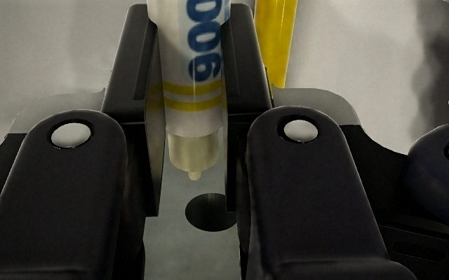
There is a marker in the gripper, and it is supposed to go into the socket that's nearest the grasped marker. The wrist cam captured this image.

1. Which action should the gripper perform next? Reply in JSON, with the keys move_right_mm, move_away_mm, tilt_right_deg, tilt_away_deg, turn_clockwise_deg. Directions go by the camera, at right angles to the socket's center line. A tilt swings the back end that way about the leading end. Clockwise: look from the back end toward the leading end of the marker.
{"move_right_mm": 4.9, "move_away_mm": 8.2, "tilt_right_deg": 1, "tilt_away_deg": 5, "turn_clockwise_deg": 0}
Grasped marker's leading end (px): (194, 178)
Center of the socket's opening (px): (212, 211)
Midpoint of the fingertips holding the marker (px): (191, 49)
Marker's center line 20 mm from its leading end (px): (192, 113)
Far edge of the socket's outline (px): (212, 192)
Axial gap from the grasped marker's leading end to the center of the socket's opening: 19 mm
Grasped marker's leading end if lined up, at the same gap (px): (214, 158)
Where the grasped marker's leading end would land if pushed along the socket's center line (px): (194, 232)
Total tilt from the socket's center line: 6°
